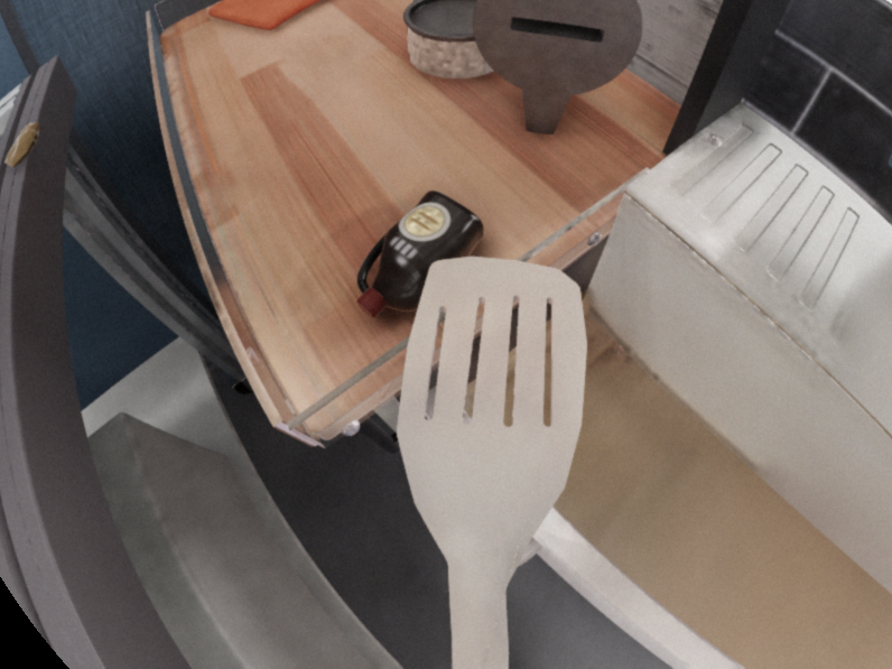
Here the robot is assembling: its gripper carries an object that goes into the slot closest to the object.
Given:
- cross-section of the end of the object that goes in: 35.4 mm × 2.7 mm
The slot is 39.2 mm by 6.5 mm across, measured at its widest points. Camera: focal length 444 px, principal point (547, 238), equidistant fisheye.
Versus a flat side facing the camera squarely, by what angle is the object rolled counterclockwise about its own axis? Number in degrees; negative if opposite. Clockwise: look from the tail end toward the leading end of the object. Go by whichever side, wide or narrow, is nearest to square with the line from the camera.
-2
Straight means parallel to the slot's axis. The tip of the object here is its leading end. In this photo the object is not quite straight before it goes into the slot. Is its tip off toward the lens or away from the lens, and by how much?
Away from the lens, 11°
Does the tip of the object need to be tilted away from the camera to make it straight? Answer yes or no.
no
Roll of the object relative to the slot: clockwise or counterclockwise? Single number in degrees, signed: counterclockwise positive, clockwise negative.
-1
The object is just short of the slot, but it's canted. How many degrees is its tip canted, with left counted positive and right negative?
+2°
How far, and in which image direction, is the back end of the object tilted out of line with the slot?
2° to the right
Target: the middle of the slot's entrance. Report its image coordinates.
(557, 29)
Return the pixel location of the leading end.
(506, 261)
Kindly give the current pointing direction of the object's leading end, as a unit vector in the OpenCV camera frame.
[-0.01, -0.69, 0.72]
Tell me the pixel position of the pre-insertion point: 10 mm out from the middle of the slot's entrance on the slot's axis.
(556, 40)
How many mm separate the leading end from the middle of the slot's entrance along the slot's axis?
115.0 mm
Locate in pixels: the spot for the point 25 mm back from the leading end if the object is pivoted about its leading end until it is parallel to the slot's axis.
(495, 363)
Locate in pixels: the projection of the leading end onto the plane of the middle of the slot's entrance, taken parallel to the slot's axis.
(536, 27)
